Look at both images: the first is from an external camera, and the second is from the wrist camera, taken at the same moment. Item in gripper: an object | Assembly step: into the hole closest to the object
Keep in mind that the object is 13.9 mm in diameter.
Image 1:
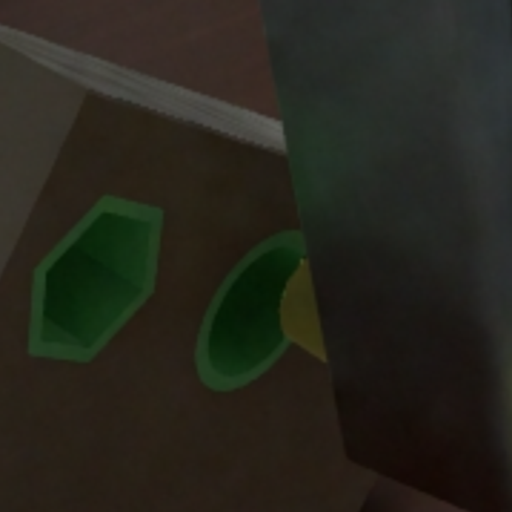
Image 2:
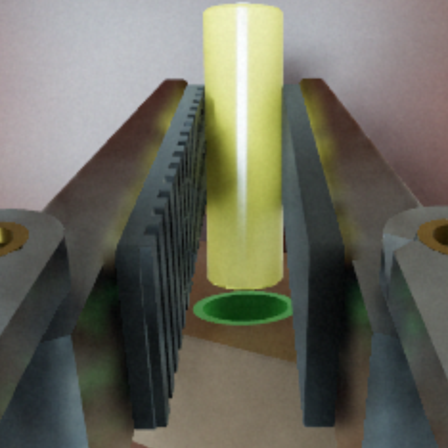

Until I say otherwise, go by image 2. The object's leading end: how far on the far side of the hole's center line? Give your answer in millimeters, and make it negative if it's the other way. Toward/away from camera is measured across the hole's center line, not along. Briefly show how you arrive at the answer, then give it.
Image 2: leading end at (245, 287), hole at (245, 306)
Image 1: leading end at (310, 277), hole at (259, 311)
Let g be the gap along the axis, d the offset away from image 2's camera, and s the offset to the right in image 2
s ≈ 0.1 mm
In image 2 it looks 3.6 mm out along the axis: 0.95 g + 0.31 d = 3.6
In image 1 it looks -6.2 mm across the axis (down is positive): 0.67 d + 0.74 s = -6.2
Solving: g = 6.8 mm, d = -9.4 mm
=> -9.4
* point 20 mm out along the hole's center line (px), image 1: (397, 397)
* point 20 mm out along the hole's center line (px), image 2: (242, 210)
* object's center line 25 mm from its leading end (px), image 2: (244, 153)
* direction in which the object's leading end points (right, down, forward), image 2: [0.00, 0.98, 0.17]
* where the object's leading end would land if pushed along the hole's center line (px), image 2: (246, 322)
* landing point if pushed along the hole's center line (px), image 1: (263, 250)
